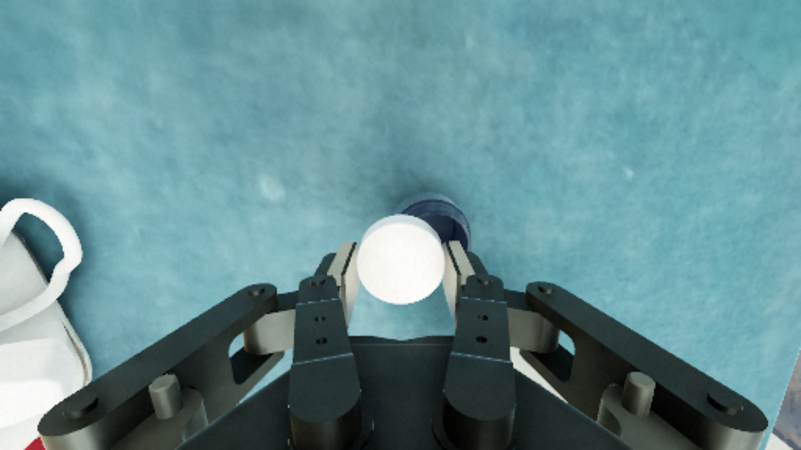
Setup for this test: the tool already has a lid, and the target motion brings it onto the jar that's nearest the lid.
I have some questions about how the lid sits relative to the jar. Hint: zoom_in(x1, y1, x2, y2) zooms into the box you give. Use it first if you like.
zoom_in(260, 160, 510, 410)
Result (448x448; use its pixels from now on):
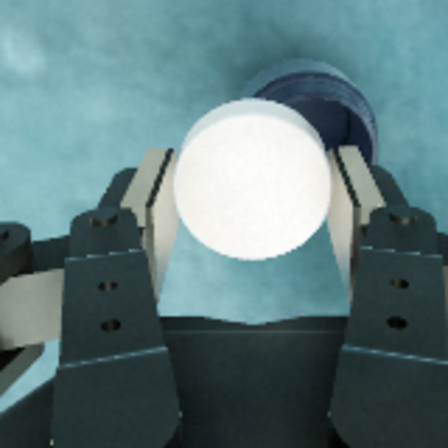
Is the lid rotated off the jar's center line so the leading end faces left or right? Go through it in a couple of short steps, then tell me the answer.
Leading end at (252, 170)
10 mm back along its center line: (252, 186)
If it were straight, that would be at (255, 185)
The difference has a component of 3.0 px left
At about 3.96 px/mm, that's 3.0 / 3.96 = 0.8 mm
Its rear end leans asin(0.8 / 10) = 5° that way, so its leading end points right
Final answer: right
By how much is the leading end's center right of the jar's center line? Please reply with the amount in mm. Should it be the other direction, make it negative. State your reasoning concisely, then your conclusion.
Leading end at (252, 170), jar at (313, 155)
Gap along the axis ≈ 2.2 mm
Pushed straight on, it lands at (252, 167)
Its miss has a component of 62.3 px left
Scale that way ≈ 3.69 px/mm
Offset = 62.3 / 3.69 = 16.9 mm
Final answer: -16.9
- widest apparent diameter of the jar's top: 134 px
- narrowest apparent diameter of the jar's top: 121 px
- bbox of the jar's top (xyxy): [248, 92, 379, 215]
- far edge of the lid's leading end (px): (274, 234)
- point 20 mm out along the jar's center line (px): (327, 185)
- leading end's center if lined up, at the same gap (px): (315, 158)
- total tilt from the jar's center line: 4°
